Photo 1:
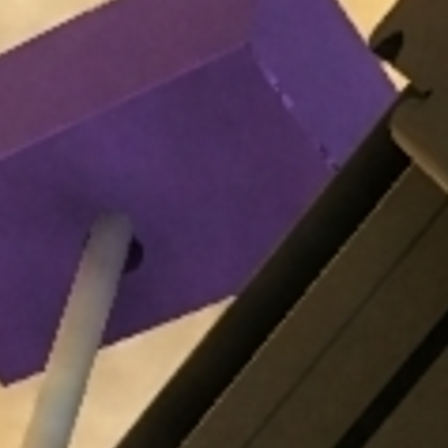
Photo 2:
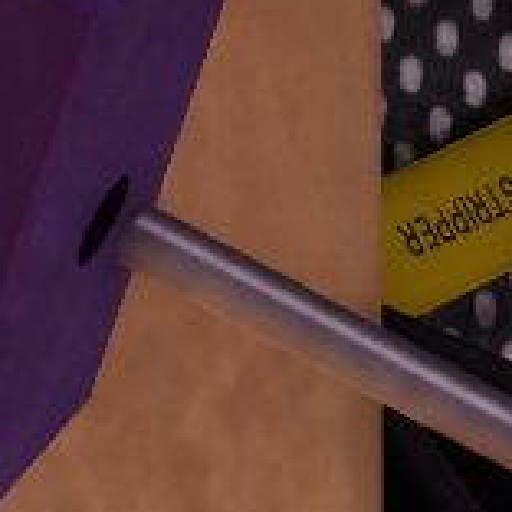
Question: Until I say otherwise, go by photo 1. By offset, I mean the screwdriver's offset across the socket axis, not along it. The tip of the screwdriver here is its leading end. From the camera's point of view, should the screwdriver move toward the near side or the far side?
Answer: Toward the far side.
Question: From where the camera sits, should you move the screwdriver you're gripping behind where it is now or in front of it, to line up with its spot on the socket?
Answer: Behind
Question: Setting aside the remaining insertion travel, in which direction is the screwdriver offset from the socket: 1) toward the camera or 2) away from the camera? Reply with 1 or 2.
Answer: 1
